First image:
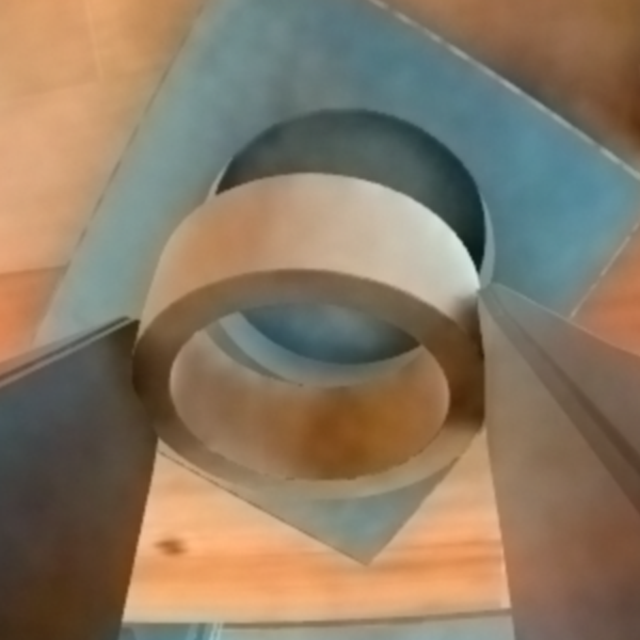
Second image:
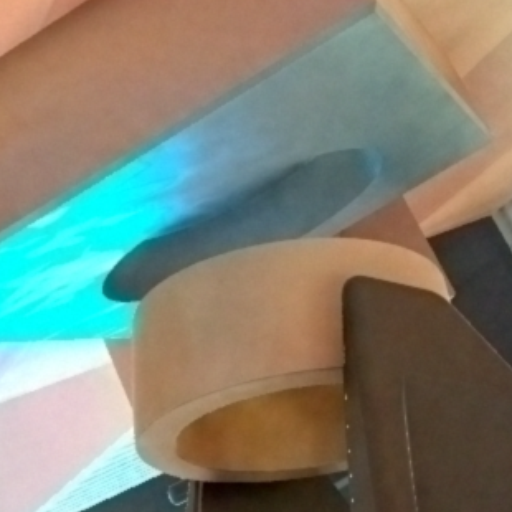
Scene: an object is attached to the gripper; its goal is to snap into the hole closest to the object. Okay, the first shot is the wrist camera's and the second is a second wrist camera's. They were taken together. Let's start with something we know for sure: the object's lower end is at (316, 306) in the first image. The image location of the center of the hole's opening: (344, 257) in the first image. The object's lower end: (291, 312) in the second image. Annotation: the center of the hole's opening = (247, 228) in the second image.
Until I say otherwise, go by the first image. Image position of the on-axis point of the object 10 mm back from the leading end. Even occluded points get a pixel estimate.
(311, 368)
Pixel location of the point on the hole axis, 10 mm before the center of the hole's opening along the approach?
(341, 282)
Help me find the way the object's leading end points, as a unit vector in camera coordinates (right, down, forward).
[0.13, -0.70, 0.70]
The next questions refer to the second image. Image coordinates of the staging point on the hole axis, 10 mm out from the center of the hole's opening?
(279, 295)
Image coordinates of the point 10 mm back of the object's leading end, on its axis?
(300, 389)
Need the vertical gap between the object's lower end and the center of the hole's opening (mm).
13
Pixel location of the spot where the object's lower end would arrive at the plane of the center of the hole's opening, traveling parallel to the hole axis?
(247, 221)
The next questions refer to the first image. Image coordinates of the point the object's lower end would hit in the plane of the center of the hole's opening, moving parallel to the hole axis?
(323, 270)
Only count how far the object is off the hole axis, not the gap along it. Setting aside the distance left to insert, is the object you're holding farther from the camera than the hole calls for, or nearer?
Farther
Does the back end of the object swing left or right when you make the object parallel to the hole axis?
left
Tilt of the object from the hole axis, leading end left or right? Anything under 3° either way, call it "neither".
left
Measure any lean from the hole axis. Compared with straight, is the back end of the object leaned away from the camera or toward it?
Away from the camera
